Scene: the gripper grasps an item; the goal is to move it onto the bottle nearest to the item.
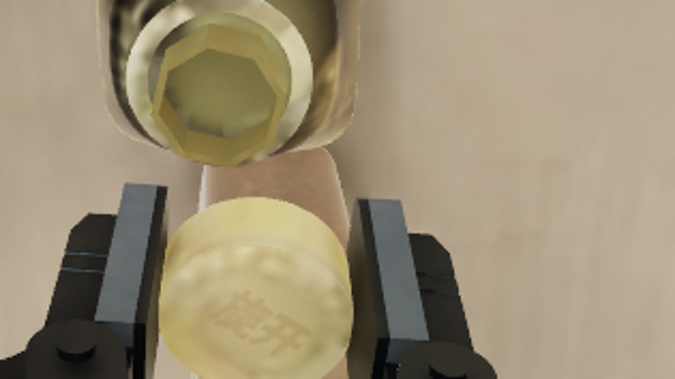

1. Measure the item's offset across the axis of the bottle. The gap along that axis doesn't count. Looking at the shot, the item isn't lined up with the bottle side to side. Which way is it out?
Right

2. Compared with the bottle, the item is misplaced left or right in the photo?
Right

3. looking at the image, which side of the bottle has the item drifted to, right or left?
right

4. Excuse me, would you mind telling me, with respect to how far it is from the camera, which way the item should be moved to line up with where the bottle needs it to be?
Nearer the camera

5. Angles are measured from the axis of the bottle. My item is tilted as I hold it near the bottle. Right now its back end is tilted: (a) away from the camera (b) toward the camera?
a
